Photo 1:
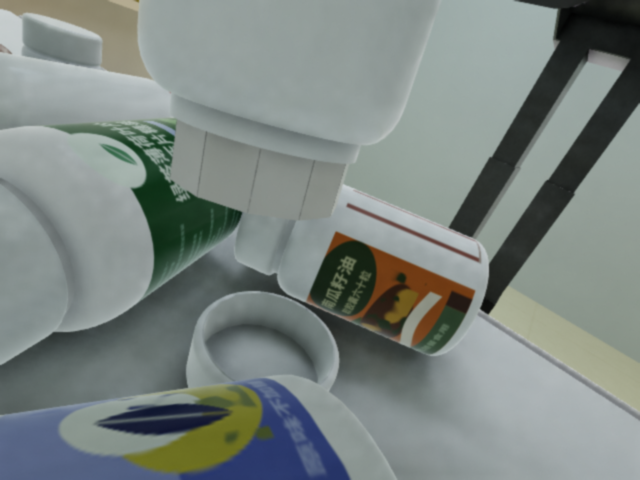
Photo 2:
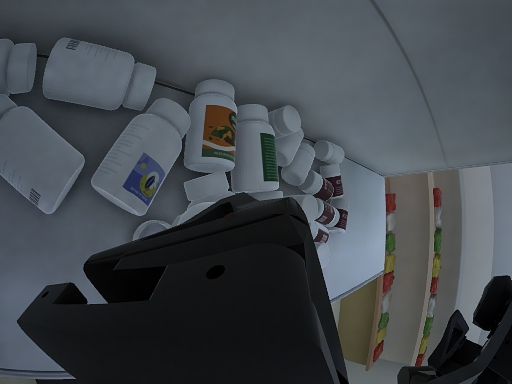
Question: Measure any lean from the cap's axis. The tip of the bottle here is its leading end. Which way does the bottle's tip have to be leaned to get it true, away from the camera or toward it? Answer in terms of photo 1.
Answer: Away

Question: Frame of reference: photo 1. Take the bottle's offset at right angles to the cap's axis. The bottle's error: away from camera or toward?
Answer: Toward the camera.

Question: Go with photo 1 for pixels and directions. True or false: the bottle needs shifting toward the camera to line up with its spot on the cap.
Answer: False

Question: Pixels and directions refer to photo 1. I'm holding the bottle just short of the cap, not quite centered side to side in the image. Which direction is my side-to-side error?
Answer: Leftward.

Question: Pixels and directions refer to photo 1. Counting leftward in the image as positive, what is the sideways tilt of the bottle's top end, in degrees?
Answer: 5°

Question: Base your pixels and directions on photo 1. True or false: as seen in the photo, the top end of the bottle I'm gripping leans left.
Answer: True

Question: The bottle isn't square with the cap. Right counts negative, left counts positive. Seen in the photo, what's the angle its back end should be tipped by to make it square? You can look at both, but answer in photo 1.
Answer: -5°
